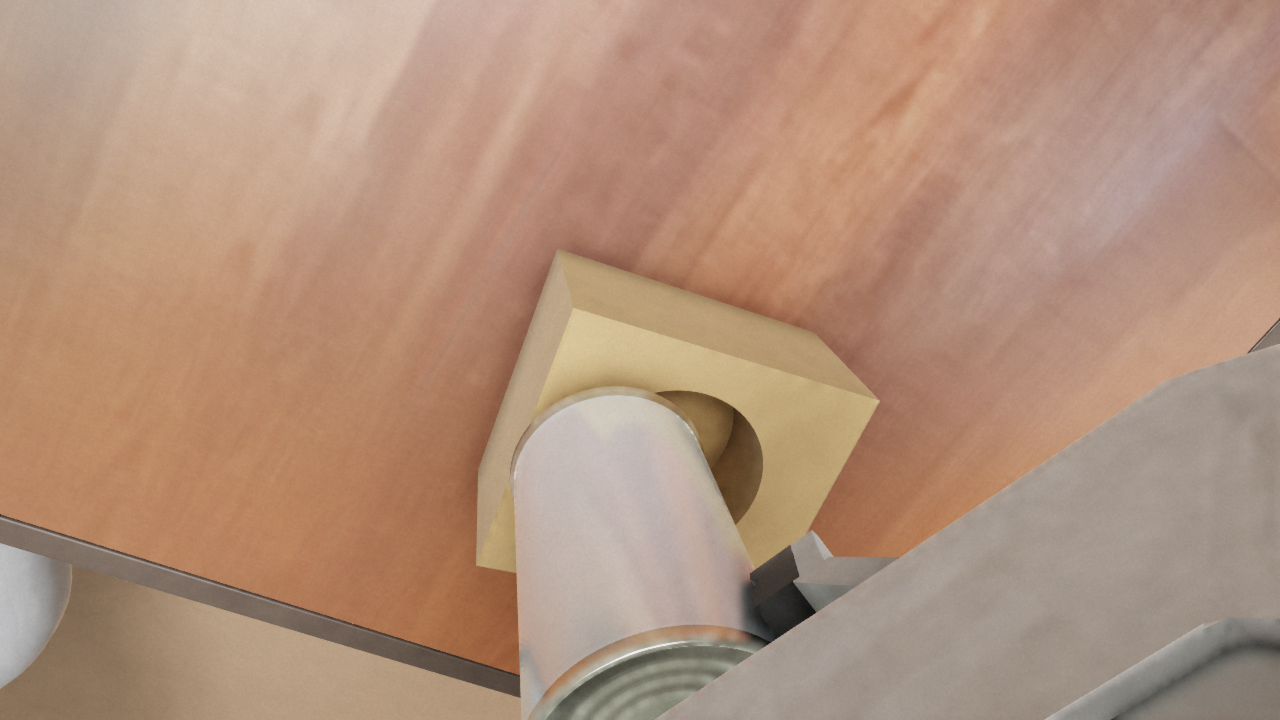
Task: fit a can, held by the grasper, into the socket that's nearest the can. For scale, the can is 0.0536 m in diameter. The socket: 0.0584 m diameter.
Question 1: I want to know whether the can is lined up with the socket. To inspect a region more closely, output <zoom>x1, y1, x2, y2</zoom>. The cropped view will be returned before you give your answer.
<zoom>350, 120, 950, 720</zoom>
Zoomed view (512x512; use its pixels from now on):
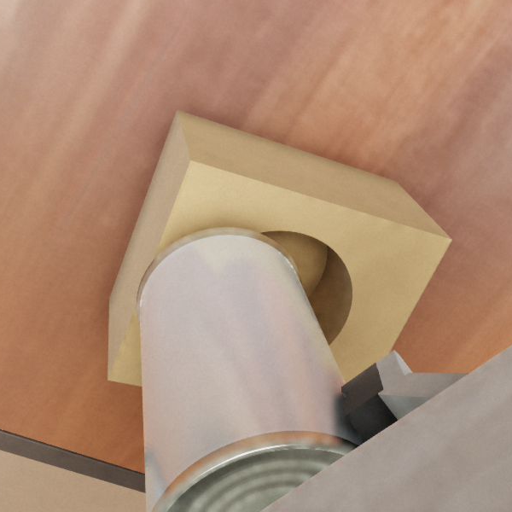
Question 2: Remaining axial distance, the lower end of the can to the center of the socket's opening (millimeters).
5.9 mm
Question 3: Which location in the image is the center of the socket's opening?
[270, 306]
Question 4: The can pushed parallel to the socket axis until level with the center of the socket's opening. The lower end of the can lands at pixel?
[218, 289]
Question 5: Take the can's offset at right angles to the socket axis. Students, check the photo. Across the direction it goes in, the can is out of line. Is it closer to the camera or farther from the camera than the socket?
Closer
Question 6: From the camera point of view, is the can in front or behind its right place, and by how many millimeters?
In front, 13.0 mm
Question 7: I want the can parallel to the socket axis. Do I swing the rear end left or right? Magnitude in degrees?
right, 1°
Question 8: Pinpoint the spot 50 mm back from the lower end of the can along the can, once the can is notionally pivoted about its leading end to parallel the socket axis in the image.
[247, 408]
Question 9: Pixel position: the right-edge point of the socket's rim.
[351, 280]
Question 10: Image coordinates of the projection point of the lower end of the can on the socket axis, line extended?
[273, 316]
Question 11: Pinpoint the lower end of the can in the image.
[220, 299]
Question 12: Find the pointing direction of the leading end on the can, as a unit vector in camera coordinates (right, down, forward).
[-0.17, -0.43, 0.89]
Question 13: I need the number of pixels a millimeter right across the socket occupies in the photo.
2.9
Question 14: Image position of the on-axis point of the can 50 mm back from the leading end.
[245, 408]
